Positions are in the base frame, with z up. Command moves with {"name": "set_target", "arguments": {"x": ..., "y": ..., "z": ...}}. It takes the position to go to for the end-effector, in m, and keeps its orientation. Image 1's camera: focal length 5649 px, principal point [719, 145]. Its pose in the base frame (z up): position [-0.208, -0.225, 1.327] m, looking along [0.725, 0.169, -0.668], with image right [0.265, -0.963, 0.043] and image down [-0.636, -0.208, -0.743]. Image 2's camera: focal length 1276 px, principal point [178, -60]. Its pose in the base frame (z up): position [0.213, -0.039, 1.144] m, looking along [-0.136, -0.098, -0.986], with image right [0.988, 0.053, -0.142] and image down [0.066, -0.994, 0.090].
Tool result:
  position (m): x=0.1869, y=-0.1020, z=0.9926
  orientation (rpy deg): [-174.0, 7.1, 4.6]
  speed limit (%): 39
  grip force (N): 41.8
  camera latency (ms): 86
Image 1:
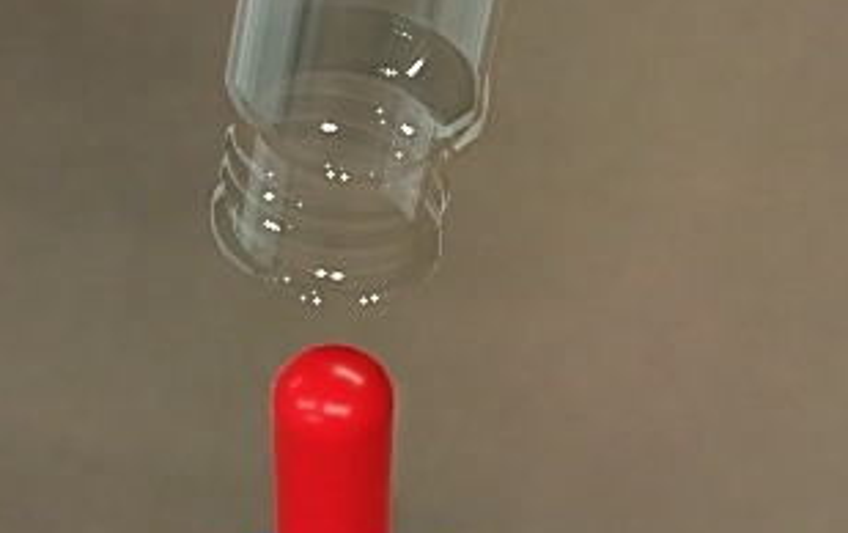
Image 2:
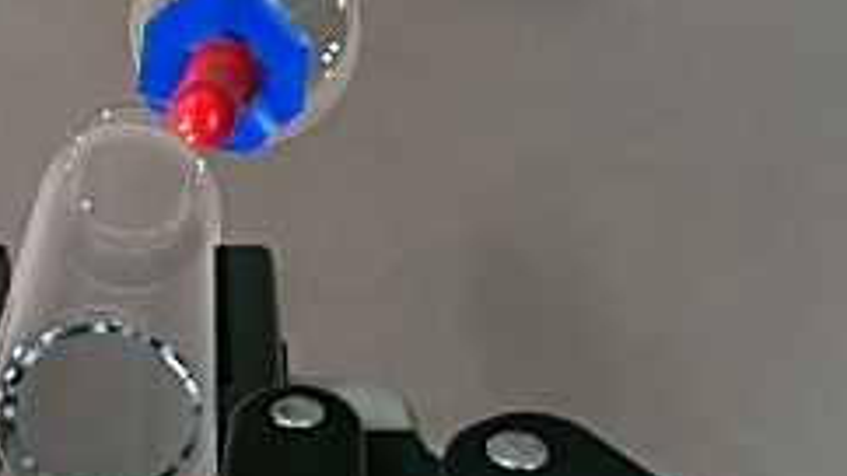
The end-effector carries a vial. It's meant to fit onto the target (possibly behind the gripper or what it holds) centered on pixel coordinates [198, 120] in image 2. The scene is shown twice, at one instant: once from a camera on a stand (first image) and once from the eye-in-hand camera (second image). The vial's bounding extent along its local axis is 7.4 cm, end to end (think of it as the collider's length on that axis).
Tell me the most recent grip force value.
41.8 N
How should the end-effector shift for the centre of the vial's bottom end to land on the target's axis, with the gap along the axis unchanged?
{"name": "set_target", "arguments": {"x": 0.1942, "y": -0.1004, "z": 0.9926}}
